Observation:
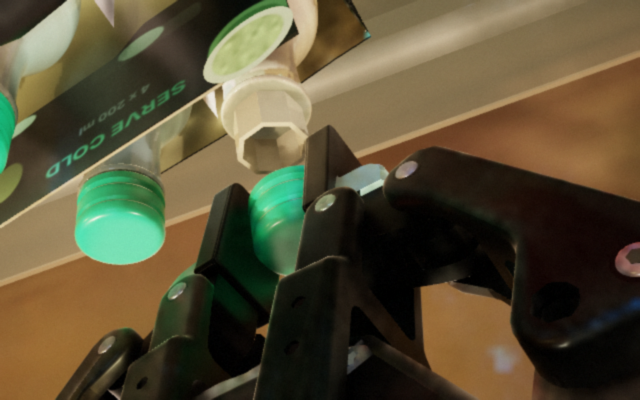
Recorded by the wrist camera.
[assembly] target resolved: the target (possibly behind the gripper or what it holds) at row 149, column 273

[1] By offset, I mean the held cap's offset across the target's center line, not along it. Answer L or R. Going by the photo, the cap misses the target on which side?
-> R

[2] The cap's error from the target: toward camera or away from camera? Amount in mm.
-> Away from camera, 6.5 mm.

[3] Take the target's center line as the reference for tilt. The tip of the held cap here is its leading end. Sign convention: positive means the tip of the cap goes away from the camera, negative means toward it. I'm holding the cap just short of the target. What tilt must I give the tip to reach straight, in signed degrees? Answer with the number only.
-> -3
